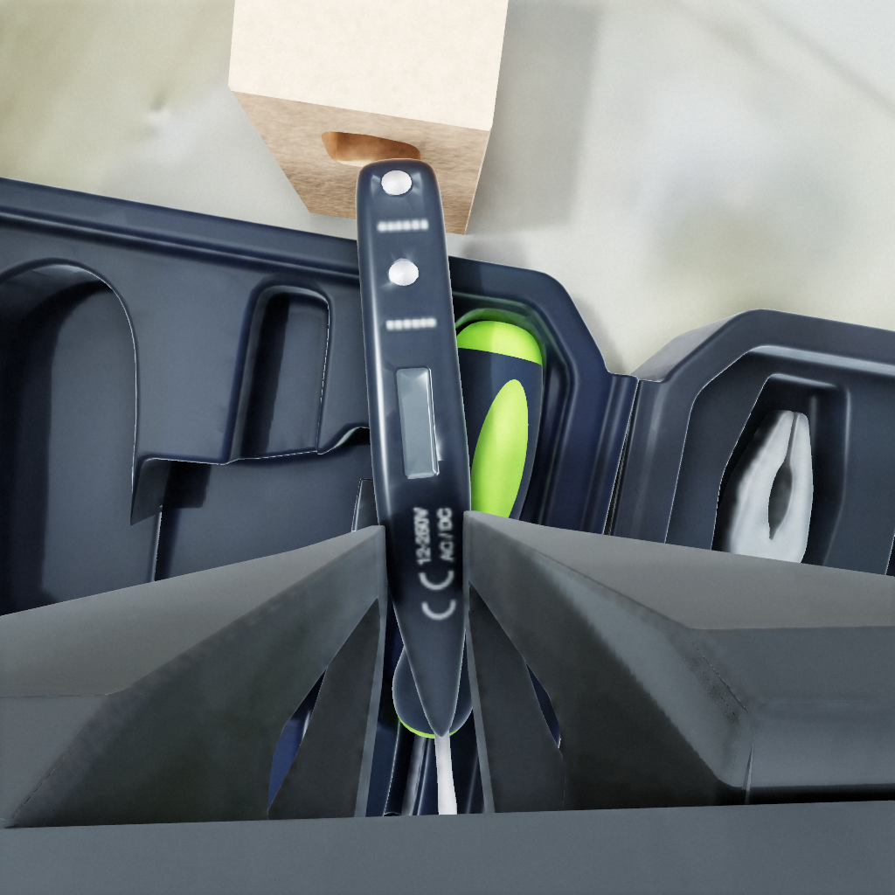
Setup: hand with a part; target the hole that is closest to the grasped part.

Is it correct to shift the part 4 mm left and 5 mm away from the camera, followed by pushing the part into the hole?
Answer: Not yet. Swing the part's tail end 12° left, pivoting on its leading end. Then make that move, and push it straight in.

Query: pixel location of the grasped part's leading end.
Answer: (395, 164)

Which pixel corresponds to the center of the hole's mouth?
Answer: (373, 153)

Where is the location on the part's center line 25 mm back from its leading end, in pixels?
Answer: (407, 309)

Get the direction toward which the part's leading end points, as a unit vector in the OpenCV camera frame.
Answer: [-0.08, -0.99, -0.10]

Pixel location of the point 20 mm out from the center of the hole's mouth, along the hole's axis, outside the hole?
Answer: (360, 265)

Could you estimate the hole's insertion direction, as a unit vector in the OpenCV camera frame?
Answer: [0.13, -0.99, -0.10]

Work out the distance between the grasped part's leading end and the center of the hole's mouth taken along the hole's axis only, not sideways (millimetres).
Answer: 3

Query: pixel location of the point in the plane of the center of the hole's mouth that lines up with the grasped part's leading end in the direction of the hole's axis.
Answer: (397, 146)

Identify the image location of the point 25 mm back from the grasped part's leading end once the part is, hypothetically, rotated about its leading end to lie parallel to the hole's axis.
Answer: (379, 309)
